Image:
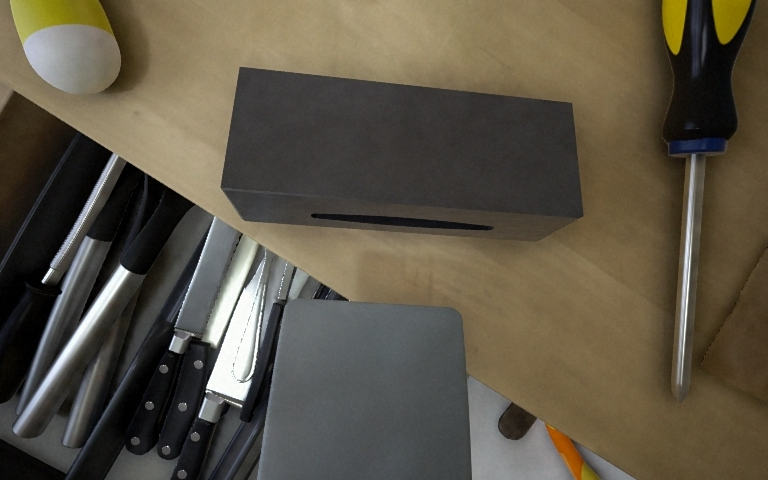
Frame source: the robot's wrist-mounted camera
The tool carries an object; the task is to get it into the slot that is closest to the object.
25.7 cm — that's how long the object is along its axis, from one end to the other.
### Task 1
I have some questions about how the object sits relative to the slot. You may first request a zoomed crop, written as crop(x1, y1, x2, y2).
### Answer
crop(200, 100, 580, 480)
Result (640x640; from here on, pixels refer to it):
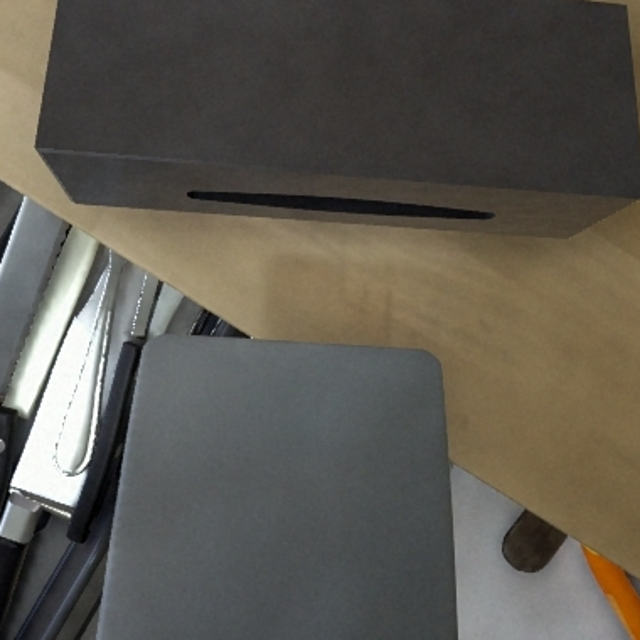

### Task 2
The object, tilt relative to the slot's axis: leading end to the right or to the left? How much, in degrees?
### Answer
0 degrees

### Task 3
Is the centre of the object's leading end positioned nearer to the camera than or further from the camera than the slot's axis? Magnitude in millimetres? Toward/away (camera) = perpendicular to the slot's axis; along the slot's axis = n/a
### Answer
Nearer, 2.0 mm

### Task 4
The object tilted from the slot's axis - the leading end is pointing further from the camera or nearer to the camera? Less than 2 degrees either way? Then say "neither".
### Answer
Further

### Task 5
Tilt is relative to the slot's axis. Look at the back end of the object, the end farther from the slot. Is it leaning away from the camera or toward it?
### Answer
Toward it

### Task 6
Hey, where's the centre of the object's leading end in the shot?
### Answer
(295, 340)

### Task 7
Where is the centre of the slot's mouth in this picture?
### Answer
(344, 205)

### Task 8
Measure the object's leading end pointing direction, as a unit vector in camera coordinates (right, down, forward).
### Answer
[0.03, -0.94, 0.34]

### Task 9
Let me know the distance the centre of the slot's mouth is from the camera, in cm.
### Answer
13.4 cm

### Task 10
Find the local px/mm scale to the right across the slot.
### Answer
5.1

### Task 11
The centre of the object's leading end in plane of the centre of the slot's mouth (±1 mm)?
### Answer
No

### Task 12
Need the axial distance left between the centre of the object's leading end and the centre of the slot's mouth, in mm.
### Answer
26.8 mm

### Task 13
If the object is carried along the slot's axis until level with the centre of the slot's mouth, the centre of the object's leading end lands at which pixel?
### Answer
(301, 200)

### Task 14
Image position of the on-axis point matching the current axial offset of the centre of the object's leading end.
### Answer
(340, 343)
